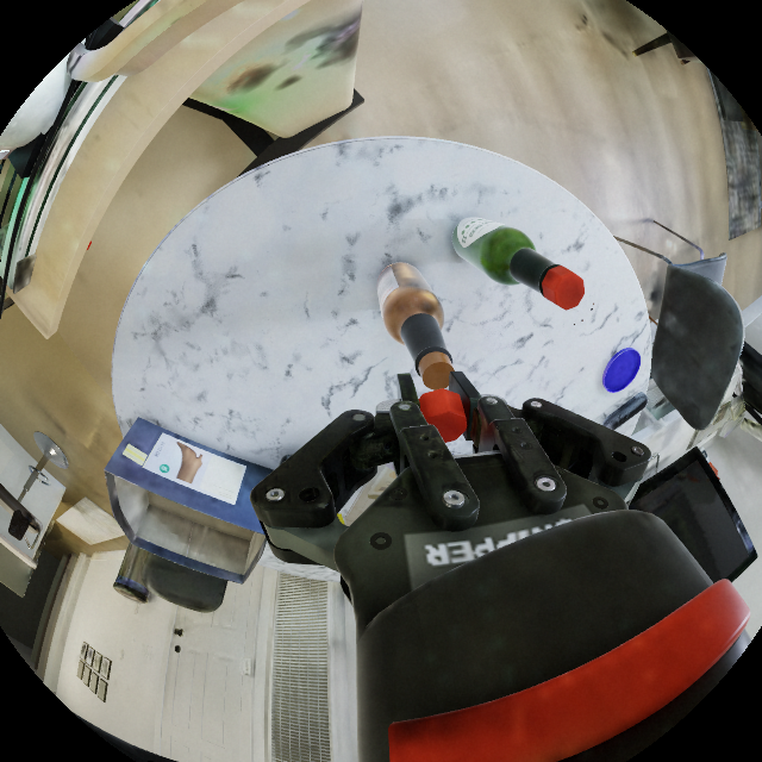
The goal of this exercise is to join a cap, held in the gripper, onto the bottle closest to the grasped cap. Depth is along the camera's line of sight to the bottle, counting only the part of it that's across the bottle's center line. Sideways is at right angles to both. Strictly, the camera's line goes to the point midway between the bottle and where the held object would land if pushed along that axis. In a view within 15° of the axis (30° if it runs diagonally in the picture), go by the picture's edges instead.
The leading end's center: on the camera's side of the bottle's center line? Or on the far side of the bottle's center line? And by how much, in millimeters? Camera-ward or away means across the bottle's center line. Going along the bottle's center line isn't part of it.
9.6 mm to the camera's side
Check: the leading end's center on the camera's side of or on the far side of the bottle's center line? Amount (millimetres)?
9.6 mm to the camera's side
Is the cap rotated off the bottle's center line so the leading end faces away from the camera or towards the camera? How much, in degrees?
5.9° towards
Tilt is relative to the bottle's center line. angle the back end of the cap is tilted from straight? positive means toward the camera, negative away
-5.9°
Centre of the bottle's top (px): (439, 376)
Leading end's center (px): (437, 407)
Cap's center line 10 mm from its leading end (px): (441, 422)
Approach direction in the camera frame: [-0.07, -0.57, 0.82]
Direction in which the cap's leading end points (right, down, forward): [-0.06, -0.65, 0.75]
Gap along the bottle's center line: 35.8 mm
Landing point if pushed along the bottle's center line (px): (424, 367)
